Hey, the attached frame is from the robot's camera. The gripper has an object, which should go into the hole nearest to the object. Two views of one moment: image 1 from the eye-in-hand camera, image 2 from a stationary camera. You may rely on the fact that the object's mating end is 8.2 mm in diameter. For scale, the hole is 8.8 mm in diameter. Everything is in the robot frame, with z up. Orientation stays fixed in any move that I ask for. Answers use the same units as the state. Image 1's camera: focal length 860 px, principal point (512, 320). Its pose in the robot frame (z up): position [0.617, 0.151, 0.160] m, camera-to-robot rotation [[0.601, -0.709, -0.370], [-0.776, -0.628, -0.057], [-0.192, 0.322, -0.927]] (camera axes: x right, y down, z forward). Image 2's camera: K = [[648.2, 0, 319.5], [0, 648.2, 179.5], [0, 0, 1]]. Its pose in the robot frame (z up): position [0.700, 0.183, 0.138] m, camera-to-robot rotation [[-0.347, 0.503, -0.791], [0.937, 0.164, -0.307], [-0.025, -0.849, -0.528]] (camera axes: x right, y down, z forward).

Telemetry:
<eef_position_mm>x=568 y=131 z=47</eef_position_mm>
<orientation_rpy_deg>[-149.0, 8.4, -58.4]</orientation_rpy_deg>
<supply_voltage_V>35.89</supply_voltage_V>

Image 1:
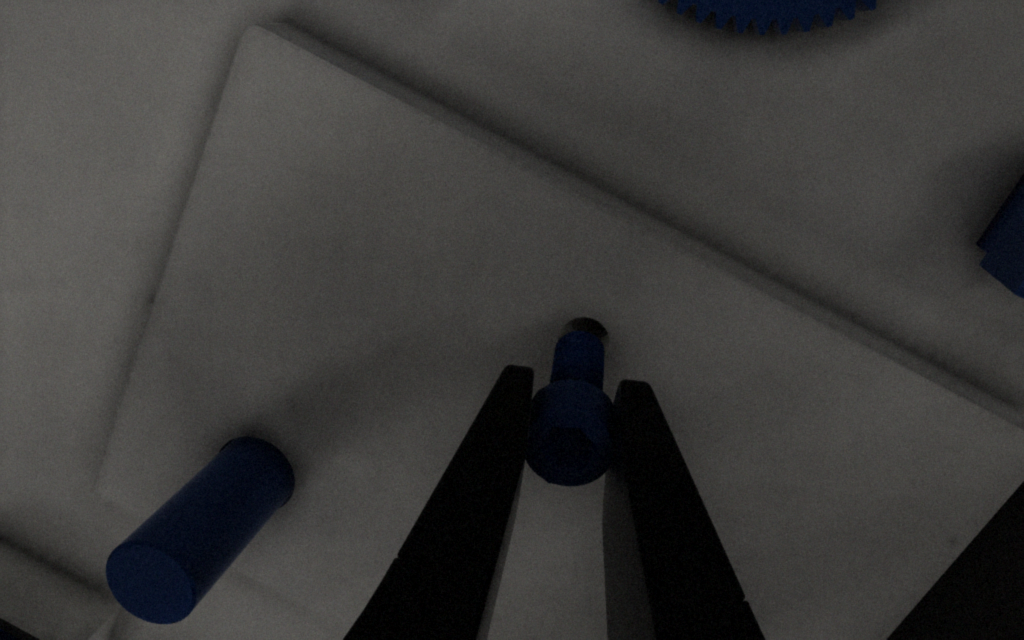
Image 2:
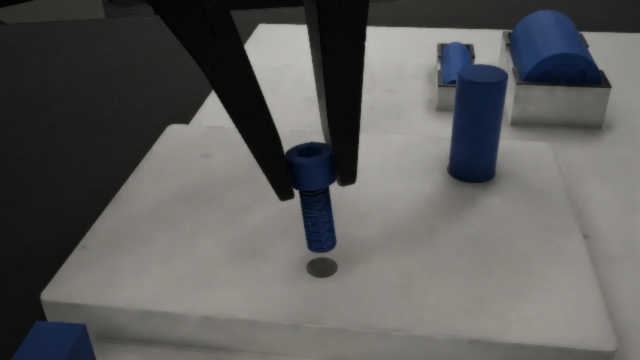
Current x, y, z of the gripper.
x=568 y=131 z=47
